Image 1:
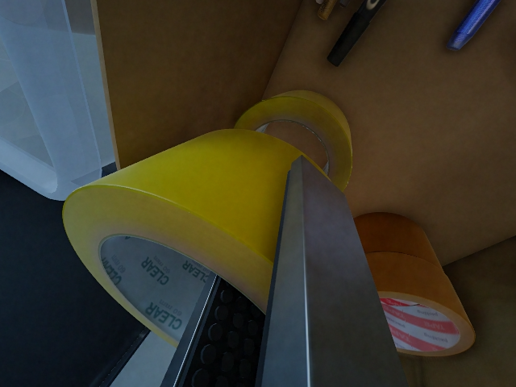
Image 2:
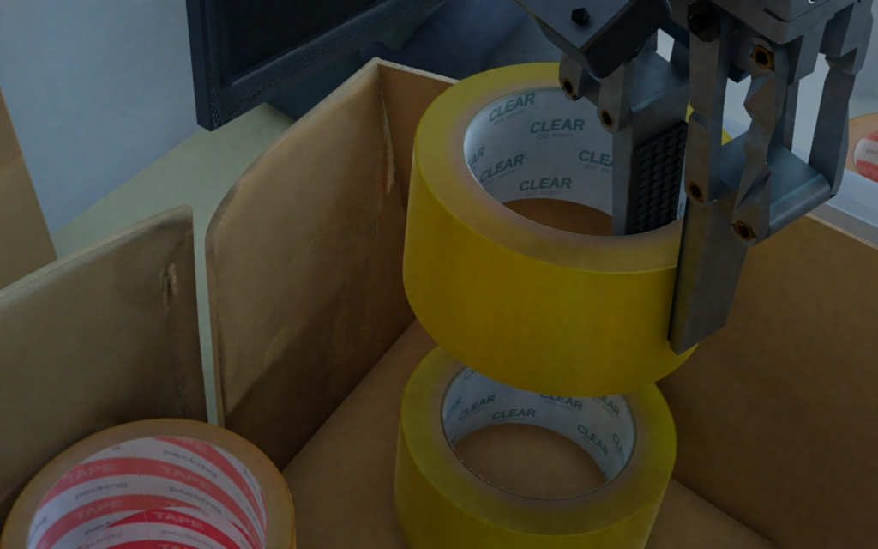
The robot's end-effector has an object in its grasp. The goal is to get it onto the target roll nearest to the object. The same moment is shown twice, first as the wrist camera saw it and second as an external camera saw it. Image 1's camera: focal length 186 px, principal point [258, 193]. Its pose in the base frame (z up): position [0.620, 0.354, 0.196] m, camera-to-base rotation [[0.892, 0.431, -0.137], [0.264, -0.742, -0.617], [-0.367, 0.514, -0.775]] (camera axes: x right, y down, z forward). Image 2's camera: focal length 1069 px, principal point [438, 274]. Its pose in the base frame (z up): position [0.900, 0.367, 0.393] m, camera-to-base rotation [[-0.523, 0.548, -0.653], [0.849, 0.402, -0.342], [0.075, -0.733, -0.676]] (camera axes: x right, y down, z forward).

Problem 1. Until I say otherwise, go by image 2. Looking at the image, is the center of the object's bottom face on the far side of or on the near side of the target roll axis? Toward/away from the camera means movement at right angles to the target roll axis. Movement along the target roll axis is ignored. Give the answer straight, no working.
far side
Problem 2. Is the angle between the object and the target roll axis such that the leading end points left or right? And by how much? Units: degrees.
left, 1.0°
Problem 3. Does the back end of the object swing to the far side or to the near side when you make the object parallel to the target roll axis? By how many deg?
far side, 1.0°
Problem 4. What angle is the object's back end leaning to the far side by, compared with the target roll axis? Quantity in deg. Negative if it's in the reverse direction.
-1.0
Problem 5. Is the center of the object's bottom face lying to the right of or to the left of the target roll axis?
left
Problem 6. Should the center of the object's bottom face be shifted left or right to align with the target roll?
right
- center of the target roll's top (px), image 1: [282, 166]
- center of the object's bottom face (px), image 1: [247, 222]
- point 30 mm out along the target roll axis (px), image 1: [273, 180]
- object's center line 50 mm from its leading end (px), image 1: [202, 292]
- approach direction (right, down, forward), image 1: [0.37, -0.51, 0.78]
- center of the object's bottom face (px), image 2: [555, 279]
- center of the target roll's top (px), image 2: [538, 418]
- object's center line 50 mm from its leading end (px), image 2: [577, 179]
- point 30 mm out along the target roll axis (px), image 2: [548, 372]
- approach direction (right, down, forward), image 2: [-0.07, 0.73, 0.68]
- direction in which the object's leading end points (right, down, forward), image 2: [-0.09, 0.72, 0.69]
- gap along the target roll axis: 80.5 mm
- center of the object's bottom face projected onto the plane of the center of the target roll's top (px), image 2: [527, 412]
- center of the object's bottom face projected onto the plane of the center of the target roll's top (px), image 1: [280, 170]
